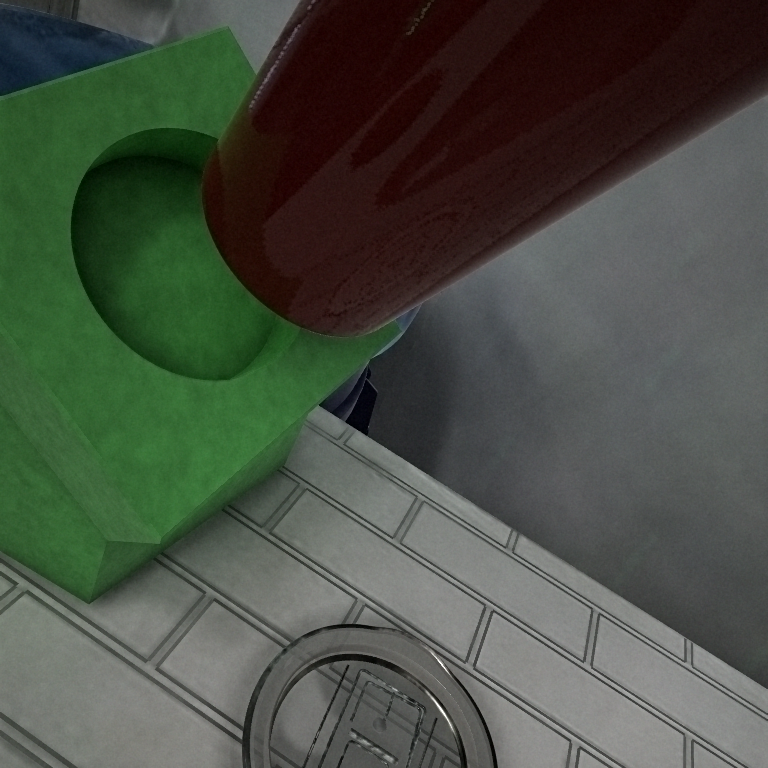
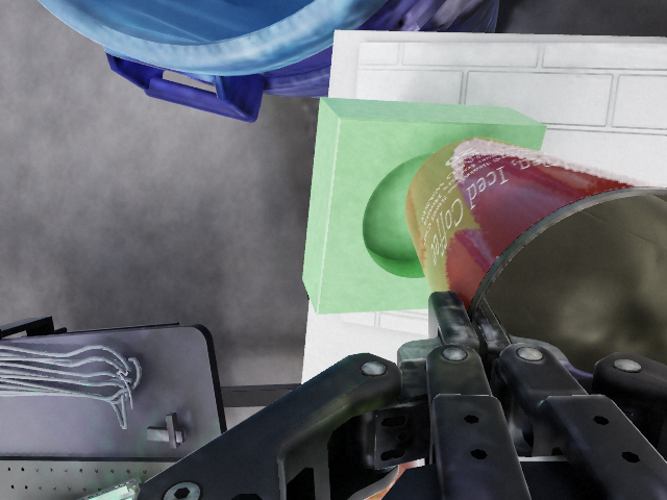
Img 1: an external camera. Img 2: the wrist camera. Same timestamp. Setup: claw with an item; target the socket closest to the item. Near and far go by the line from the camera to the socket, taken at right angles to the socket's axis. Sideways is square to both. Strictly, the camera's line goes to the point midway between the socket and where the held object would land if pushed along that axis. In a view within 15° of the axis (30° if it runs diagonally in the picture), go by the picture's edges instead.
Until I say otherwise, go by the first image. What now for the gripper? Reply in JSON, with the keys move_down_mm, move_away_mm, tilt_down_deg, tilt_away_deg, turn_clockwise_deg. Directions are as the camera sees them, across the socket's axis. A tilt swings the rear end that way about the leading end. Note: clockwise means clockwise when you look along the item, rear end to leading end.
{"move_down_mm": -9.8, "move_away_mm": -19.0, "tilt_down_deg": 12, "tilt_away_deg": -8, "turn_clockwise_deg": 0}

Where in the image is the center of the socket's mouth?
[205, 253]

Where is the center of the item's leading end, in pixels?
[309, 233]

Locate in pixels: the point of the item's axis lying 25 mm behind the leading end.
[359, 183]

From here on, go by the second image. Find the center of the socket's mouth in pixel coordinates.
[428, 218]

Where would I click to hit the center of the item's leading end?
[472, 204]

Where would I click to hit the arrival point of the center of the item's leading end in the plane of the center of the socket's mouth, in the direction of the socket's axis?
[452, 187]

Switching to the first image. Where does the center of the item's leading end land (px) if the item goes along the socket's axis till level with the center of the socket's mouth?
[267, 256]
